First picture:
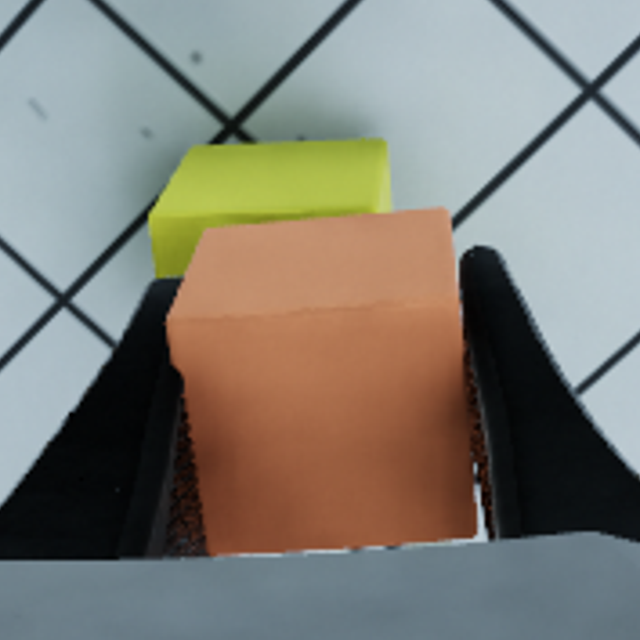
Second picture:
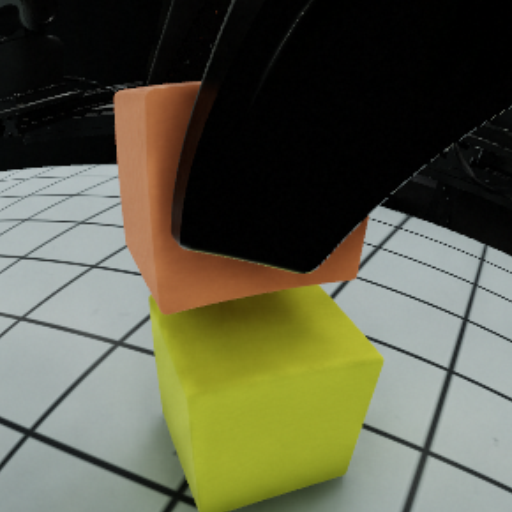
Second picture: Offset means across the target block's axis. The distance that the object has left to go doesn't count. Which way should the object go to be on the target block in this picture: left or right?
right
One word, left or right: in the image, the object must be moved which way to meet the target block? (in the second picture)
right
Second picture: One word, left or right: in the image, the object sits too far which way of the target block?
left
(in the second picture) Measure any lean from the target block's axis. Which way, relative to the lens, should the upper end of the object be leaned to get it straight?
Toward the lens
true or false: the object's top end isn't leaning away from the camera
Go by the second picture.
false
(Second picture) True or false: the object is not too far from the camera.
False
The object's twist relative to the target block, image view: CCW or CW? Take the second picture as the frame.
CCW
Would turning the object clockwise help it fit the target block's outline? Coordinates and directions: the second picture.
Yes.
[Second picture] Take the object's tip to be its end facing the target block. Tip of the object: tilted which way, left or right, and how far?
2.5° to the right
